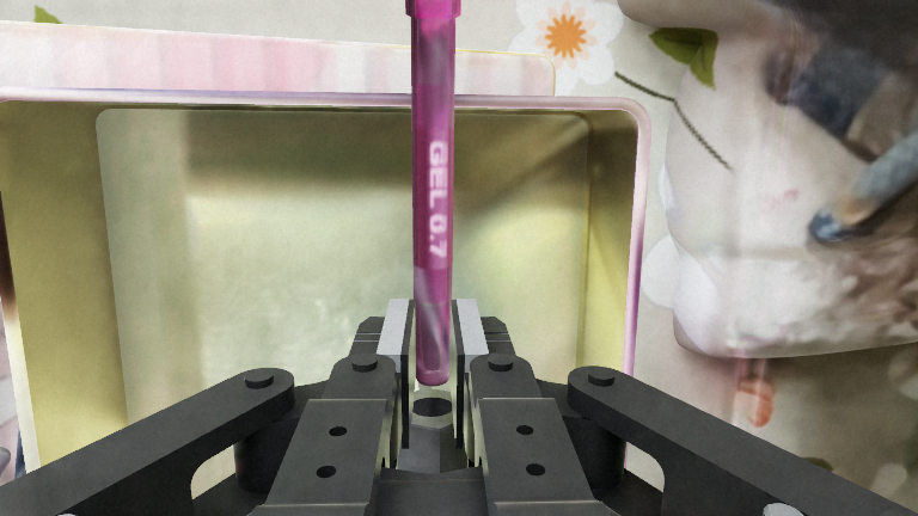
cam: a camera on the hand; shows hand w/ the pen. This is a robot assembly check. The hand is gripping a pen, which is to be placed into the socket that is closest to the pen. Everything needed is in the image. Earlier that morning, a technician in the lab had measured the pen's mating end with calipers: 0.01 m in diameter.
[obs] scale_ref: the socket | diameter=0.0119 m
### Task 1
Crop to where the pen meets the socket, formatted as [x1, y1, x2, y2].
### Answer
[340, 200, 570, 430]
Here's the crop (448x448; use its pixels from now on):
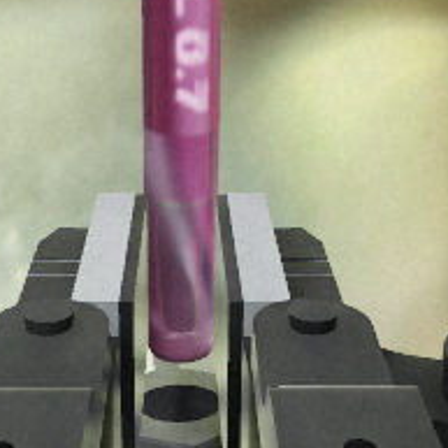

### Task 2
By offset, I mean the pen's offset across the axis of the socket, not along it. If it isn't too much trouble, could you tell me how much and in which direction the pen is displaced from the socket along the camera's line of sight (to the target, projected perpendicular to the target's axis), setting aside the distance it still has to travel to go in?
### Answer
1.9 mm away from the camera

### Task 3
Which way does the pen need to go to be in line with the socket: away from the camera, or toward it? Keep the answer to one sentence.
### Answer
It needs to go toward the camera.

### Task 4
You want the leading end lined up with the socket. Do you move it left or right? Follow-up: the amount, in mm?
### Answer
Left, 0.2 mm

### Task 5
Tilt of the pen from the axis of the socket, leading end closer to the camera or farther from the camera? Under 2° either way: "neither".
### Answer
Farther

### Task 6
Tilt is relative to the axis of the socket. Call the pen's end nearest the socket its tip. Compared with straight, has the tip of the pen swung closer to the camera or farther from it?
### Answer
farther

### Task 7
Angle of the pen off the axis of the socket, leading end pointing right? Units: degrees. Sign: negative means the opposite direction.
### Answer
0

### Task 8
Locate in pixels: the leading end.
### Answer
(180, 351)

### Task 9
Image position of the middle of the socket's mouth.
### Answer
(179, 402)

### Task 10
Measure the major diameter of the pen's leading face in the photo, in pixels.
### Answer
67 px

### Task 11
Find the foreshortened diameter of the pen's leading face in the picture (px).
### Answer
34 px

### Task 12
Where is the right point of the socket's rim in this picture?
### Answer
(222, 402)

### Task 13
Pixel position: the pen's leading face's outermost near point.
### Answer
(180, 369)

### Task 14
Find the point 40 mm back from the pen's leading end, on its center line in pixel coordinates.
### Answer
(182, 78)

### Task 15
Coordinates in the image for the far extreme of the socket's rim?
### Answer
(179, 384)

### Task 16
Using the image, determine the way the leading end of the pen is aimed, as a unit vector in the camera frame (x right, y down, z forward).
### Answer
[-0.02, 0.95, 0.32]

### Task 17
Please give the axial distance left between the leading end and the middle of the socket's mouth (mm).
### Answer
6.9 mm

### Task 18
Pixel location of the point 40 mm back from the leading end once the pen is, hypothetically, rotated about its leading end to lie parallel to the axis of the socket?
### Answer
(180, 70)
